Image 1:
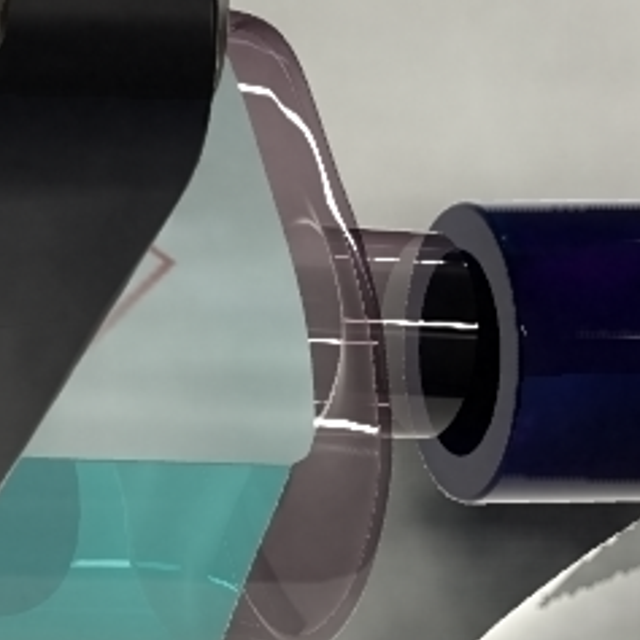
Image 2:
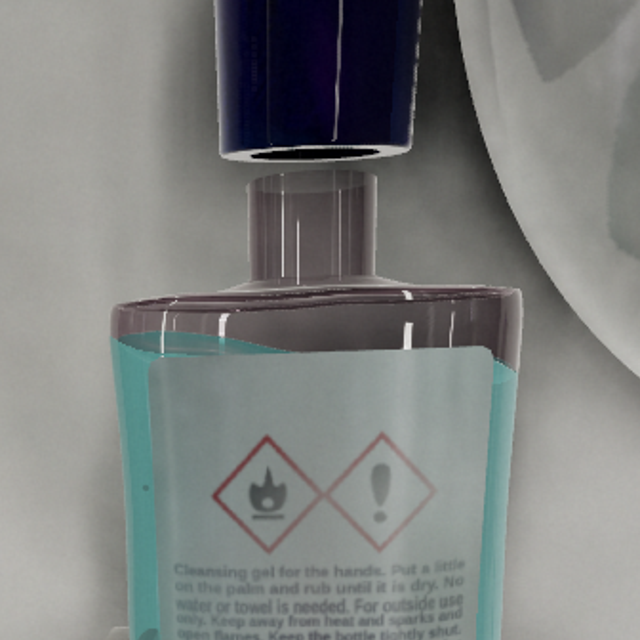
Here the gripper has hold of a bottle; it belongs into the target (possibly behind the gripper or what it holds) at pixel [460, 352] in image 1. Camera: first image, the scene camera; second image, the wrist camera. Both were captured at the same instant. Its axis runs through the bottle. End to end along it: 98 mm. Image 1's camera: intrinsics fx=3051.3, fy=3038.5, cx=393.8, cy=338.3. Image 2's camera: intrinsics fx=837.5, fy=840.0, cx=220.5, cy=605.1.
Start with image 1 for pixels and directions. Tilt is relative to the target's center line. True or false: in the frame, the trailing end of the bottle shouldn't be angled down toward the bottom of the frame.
False
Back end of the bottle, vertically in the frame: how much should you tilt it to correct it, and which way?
3°, down
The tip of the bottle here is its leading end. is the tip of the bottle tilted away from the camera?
yes
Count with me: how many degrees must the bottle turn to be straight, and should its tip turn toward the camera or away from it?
4 degrees, toward the camera.
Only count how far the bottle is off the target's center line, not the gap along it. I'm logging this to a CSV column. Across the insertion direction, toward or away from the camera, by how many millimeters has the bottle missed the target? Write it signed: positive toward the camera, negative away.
1
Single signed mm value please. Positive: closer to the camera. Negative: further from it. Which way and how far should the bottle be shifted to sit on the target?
-1
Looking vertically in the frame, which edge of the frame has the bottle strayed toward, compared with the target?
The top edge
